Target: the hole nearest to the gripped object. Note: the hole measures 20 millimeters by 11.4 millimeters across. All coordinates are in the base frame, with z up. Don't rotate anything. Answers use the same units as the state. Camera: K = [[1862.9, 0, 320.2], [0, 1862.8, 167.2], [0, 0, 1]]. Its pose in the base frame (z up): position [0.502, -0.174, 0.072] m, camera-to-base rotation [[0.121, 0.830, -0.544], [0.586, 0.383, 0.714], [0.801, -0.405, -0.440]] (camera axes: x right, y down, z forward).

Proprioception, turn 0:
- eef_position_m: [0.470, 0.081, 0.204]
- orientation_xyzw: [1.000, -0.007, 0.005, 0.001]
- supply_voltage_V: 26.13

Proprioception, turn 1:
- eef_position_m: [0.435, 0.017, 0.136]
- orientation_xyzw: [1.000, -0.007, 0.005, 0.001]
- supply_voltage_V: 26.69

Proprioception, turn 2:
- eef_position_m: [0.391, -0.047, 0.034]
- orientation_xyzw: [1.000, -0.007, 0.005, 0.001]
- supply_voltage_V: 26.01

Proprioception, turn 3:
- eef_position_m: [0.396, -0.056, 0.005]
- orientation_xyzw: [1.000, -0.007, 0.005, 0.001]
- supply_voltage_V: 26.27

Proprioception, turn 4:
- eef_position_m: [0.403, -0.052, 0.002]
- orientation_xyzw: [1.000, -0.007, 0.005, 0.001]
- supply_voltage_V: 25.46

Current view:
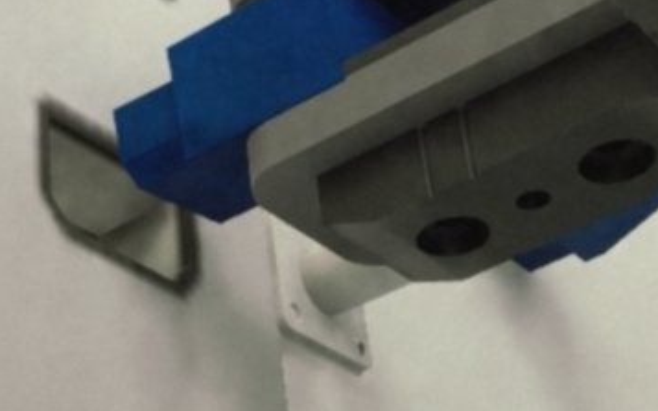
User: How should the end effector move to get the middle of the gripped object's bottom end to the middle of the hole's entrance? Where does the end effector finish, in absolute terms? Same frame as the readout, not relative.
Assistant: [0.405, -0.054, -0.003]
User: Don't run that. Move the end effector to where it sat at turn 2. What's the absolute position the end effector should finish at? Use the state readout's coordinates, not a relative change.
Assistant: [0.391, -0.047, 0.034]
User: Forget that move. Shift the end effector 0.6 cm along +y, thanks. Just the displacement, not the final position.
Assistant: [0.000, 0.006, 0.000]
